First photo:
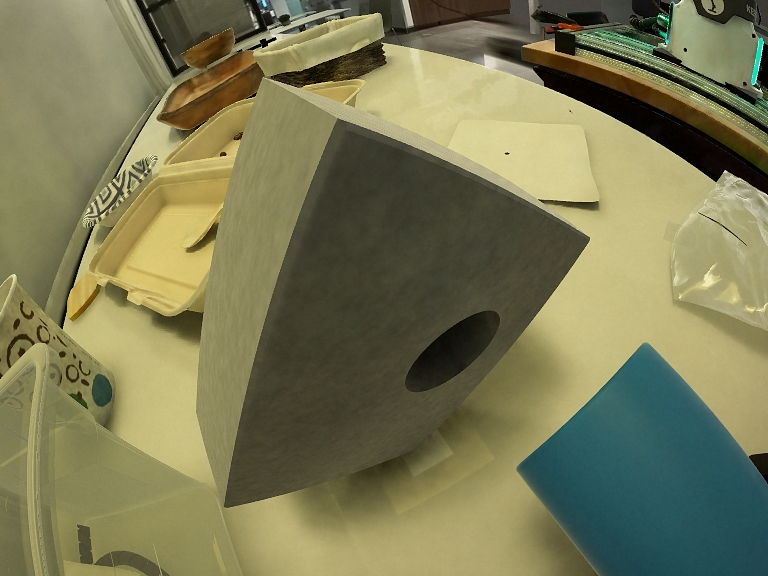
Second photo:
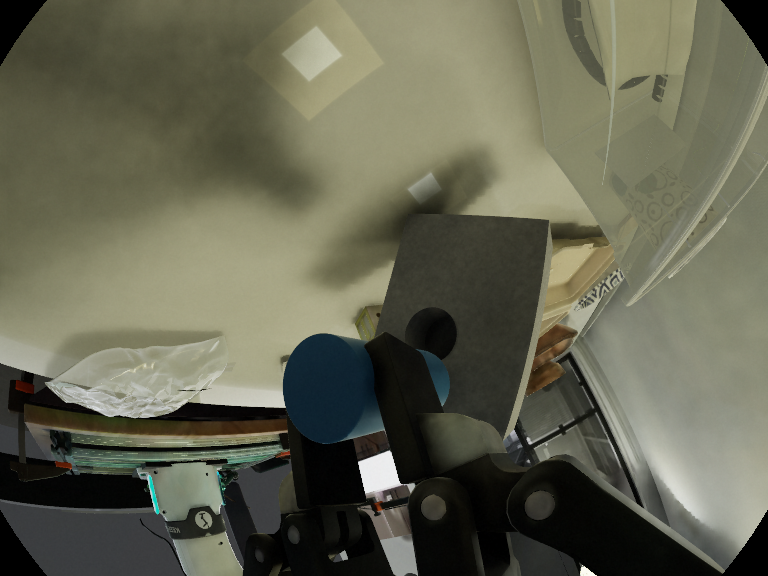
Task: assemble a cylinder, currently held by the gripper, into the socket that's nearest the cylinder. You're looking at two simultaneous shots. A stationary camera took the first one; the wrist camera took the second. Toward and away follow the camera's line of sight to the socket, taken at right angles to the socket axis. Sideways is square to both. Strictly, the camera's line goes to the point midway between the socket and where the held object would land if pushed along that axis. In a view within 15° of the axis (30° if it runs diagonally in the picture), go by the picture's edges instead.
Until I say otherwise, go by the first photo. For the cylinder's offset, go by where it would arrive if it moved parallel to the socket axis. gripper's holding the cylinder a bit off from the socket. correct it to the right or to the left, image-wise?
to the left
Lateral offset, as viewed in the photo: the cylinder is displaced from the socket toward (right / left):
Right
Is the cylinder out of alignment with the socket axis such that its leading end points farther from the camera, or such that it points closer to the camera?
farther
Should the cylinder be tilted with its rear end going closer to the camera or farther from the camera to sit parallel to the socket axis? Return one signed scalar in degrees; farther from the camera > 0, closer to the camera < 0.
+2
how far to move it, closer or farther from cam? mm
farther, 23.9 mm
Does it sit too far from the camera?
No.
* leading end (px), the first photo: (583, 408)
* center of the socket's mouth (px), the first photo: (455, 354)
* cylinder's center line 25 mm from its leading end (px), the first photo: (673, 515)
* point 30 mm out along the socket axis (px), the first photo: (529, 446)
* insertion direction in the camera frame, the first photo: [-0.49, -0.63, 0.60]
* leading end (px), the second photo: (417, 384)
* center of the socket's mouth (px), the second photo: (429, 334)
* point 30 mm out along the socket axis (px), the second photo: (402, 325)
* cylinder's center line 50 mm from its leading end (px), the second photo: (340, 388)
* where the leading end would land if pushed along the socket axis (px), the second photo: (444, 383)
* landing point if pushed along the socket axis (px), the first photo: (467, 284)
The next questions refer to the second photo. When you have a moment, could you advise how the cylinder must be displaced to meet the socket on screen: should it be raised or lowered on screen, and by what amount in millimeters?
Raised, 23.6 mm
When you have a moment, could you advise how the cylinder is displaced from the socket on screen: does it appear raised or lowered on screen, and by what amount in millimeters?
Lowered, 23.6 mm
